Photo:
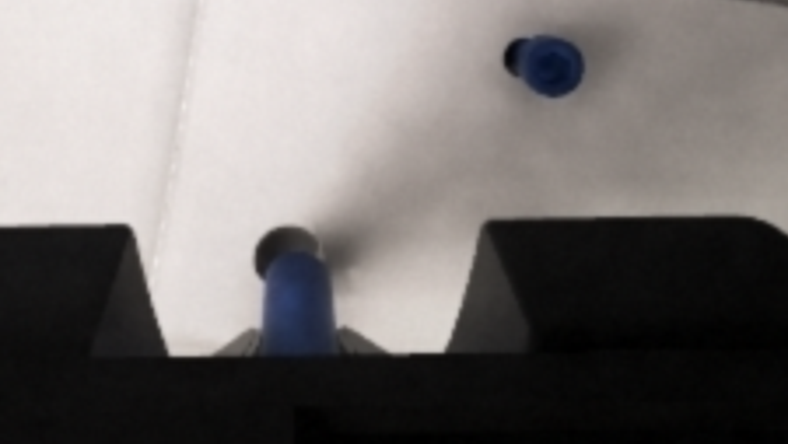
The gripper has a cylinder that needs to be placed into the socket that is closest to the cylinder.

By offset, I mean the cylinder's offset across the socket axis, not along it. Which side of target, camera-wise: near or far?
Far.
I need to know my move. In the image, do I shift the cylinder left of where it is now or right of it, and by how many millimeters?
Left of it, 2.1 mm
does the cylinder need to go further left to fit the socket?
yes
